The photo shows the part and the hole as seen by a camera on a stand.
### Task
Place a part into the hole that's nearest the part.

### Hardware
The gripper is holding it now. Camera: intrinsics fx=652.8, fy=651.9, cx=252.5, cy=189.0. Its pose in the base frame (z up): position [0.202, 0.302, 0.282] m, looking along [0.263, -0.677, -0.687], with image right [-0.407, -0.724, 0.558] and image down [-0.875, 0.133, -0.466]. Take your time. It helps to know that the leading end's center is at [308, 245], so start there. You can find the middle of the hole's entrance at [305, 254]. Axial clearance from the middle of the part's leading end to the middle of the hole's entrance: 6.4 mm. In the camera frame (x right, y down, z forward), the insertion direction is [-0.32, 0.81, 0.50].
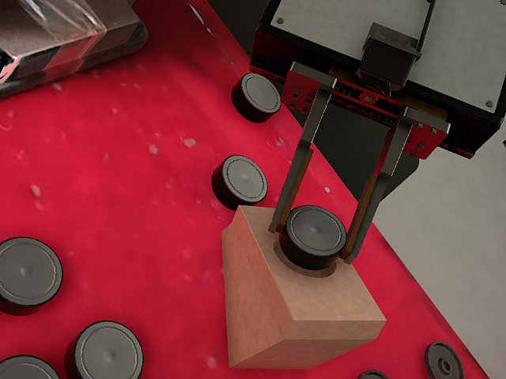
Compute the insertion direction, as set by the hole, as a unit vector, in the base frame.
[-0.45, 0.00, -0.89]
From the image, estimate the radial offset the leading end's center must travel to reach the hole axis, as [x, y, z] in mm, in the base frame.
[-0.5, 0.0, 0.3]
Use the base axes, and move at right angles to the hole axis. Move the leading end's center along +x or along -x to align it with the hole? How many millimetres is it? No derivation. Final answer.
0.5 mm -x
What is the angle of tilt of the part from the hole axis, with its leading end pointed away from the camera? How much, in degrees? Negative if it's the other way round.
+17
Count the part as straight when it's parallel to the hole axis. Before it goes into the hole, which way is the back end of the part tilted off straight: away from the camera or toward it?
The back end is tilted 17° toward the camera.
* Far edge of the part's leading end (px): [318, 224]
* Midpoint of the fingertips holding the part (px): [311, 242]
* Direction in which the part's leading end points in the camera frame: [-0.24, 0.65, 0.72]
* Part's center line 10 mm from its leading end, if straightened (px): [315, 230]
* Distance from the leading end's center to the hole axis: 0.6 mm
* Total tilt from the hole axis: 17 degrees
